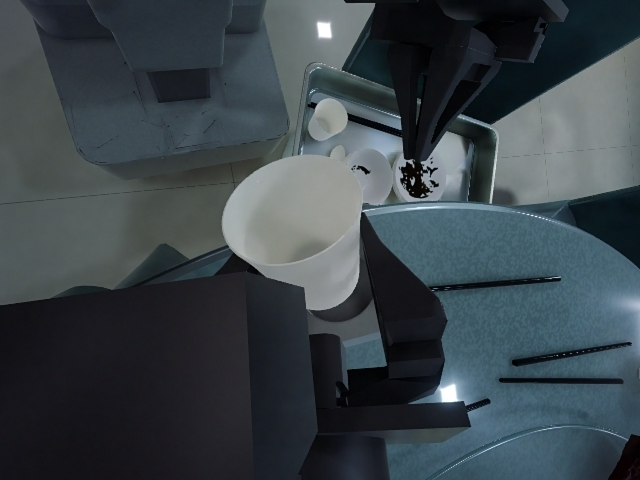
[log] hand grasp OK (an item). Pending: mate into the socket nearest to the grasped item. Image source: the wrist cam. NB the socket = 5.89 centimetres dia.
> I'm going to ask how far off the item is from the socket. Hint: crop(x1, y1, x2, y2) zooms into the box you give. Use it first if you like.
crop(230, 180, 440, 390)
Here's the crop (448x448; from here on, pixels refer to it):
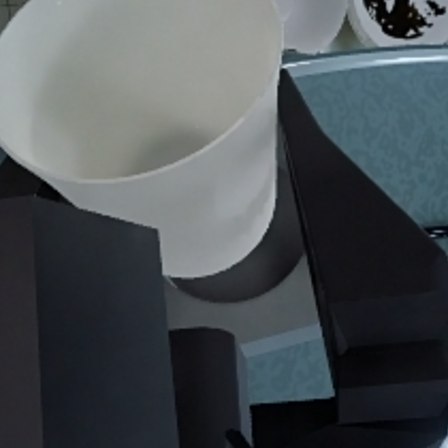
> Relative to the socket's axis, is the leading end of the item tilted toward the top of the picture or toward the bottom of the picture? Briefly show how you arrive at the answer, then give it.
Leading end at [194, 203]
50 mm back along its center line: [153, 107]
If it were straight, that would be at [151, 139]
The difference has a component of 33.3 px toward the top of the picture
At about 3.74 px/mm, that's 33.3 / 3.74 = 8.9 mm
Its tail end leans asin(8.9 / 50) = 10° that way, so its leading end points toward the bottom of the picture
Answer: down
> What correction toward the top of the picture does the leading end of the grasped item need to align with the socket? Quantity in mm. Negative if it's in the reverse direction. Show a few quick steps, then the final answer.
Leading end at [194, 203], socket at [225, 217]
Gap along the axis ≈ 27.9 mm
Pushed straight in, it lands at [211, 227]
Its miss has a component of 9.9 px toward the bottom of the picture
Scale that way ≈ 2.78 px/mm
Offset = 9.9 / 2.78 = 3.6 mm
Answer: 3.6
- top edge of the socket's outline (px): [224, 139]
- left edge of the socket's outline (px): [144, 222]
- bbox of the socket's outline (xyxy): [144, 139, 311, 303]
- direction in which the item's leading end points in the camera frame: [0.21, 0.57, 0.80]
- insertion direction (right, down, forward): [0.21, 0.41, 0.89]
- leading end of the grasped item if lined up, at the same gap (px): [210, 191]
